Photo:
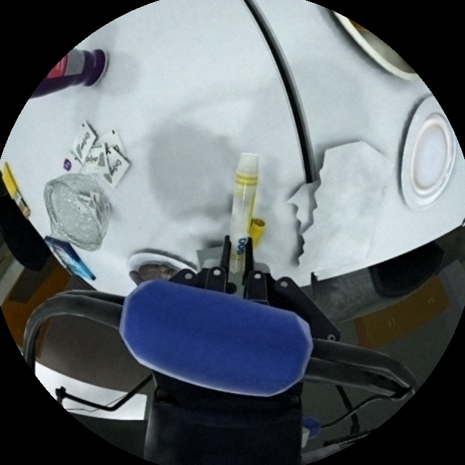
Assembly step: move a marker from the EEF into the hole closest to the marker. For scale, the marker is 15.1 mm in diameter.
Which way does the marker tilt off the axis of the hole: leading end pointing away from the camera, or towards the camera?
towards

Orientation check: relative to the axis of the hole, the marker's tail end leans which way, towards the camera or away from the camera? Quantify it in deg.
6° away
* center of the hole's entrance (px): (230, 288)
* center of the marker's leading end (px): (234, 273)
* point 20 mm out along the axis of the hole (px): (232, 279)
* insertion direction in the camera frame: [-0.15, 0.72, 0.68]
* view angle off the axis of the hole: 29°
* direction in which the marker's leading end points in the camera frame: [-0.08, 0.81, 0.59]
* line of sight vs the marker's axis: 40°
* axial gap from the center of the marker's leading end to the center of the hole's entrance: 32 mm
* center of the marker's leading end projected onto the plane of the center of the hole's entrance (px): (229, 287)
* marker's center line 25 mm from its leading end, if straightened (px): (238, 257)
